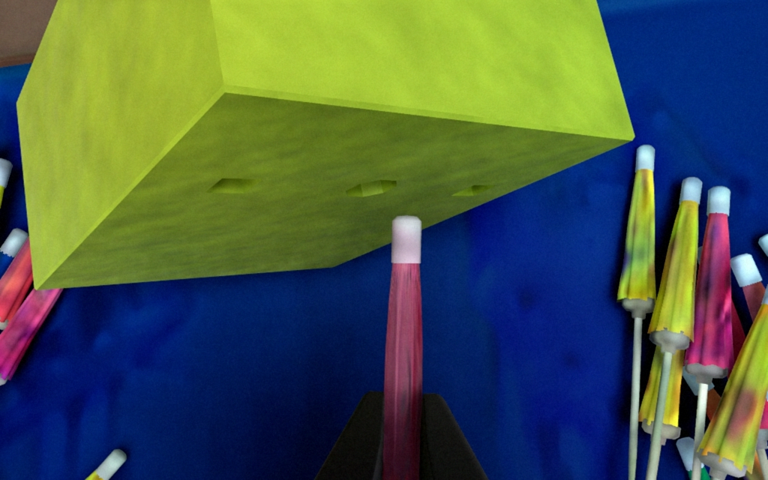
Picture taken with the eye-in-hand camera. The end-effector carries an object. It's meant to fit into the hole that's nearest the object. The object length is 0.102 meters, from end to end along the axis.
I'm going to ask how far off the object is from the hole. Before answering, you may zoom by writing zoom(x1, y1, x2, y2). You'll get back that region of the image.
zoom(220, 130, 500, 410)
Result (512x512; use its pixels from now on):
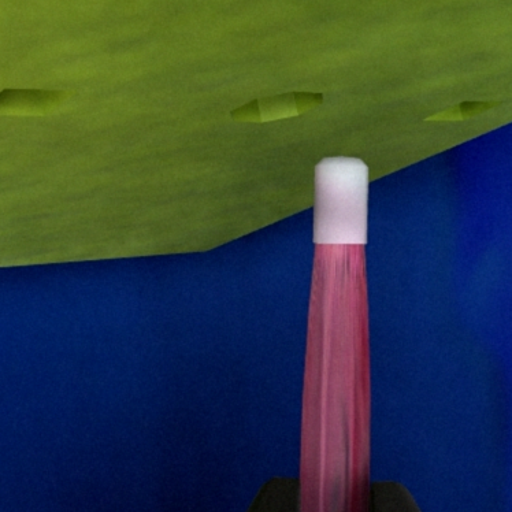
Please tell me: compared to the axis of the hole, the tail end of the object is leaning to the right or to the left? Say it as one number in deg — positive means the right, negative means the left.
-13
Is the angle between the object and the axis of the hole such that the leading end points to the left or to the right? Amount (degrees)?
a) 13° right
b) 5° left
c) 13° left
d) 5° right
a
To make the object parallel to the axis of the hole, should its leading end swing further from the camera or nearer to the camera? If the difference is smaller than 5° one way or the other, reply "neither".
further
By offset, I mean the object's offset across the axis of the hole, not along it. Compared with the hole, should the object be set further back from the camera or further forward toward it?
Further back
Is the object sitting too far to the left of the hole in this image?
No
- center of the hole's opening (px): (277, 107)
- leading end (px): (341, 156)
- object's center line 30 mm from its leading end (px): (334, 470)
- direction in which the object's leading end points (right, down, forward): [0.02, -1.00, 0.01]
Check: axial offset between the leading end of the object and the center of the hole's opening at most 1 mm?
no
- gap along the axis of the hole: 7 mm
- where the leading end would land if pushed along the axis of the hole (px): (328, 91)
